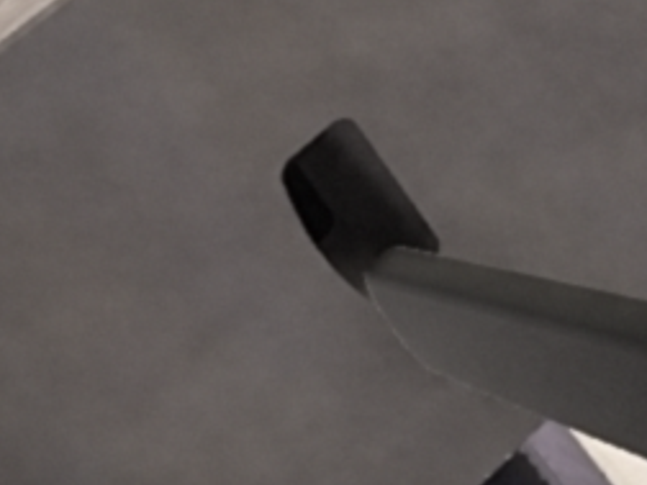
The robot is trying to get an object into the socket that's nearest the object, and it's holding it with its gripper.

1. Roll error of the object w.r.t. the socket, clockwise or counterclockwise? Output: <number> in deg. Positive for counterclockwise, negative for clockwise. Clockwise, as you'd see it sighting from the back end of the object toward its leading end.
-1
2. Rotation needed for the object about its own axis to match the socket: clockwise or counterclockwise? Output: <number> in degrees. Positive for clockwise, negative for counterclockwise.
-1
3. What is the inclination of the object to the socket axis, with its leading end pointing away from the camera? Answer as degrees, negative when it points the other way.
+1
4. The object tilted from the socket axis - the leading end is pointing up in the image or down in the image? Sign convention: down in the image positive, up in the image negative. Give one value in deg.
0
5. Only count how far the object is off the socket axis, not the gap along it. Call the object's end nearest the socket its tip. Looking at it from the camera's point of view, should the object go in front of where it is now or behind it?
behind
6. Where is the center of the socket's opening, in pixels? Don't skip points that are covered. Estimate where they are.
(357, 214)
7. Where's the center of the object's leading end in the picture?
(404, 306)
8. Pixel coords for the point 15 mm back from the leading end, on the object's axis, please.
(496, 337)
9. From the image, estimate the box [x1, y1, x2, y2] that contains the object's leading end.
[356, 244, 454, 365]
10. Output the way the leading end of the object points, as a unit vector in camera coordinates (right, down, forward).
[-0.45, 0.05, 0.89]
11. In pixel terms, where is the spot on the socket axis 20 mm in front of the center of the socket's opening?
(464, 239)
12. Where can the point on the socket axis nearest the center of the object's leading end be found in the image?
(491, 245)
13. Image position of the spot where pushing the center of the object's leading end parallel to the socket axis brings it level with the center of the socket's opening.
(279, 267)
